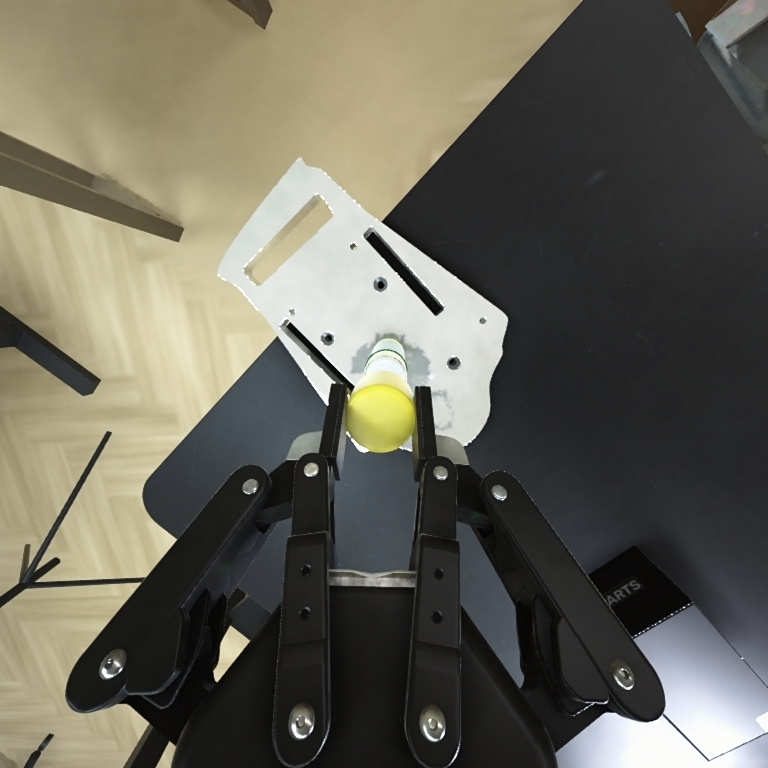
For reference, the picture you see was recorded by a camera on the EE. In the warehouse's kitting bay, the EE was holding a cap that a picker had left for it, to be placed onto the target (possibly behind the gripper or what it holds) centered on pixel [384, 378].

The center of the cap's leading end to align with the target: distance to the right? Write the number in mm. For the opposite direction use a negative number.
0.4

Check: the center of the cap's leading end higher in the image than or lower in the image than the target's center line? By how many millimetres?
5.0 mm lower

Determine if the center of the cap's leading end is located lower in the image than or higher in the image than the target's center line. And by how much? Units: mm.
5.0 mm lower

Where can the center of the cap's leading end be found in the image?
(382, 400)

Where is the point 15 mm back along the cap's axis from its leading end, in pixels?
(381, 409)

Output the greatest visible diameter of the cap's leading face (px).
61

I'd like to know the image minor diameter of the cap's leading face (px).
58

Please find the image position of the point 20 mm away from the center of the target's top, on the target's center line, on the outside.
(383, 386)

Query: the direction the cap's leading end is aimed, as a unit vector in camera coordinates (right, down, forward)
[0.03, -0.24, 0.97]

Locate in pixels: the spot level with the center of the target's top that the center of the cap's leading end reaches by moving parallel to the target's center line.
(384, 386)

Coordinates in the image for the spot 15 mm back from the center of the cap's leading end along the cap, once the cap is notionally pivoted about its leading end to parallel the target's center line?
(381, 409)
